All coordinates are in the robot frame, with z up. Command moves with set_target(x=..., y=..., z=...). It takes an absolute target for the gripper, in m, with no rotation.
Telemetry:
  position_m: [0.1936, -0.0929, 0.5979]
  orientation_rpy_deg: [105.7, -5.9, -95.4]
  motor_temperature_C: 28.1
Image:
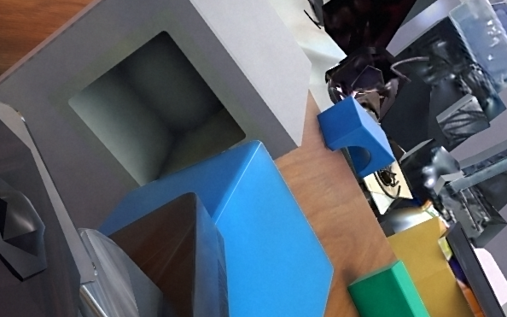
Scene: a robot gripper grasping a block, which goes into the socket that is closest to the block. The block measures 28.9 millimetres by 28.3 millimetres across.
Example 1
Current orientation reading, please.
[105.7, -5.9, -95.4]
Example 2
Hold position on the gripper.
set_target(x=0.1936, y=-0.0929, z=0.5979)
